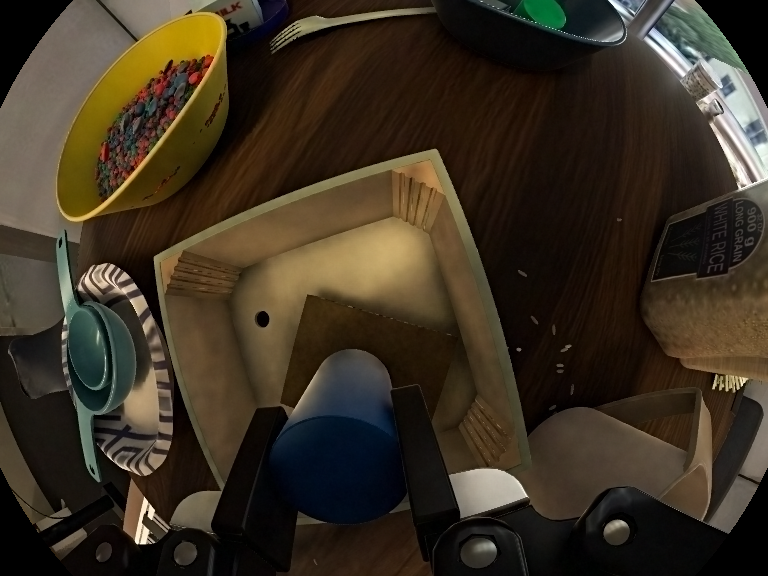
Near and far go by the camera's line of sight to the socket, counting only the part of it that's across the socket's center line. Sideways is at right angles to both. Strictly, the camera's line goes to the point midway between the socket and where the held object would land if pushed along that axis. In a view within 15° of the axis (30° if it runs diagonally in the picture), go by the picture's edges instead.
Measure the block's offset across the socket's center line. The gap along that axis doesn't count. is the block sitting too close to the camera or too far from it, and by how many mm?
too close to the camera, 6.0 mm
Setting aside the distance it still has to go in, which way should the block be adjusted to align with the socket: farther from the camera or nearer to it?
Farther
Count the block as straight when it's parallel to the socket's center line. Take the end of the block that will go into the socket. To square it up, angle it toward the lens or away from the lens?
Away from the lens
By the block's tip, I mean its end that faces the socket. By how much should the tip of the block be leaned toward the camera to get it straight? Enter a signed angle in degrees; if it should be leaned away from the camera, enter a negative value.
-2°
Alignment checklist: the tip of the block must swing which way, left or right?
right
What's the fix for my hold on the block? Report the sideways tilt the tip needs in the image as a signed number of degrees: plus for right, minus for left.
7°
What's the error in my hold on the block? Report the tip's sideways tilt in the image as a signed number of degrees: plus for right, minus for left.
-7°
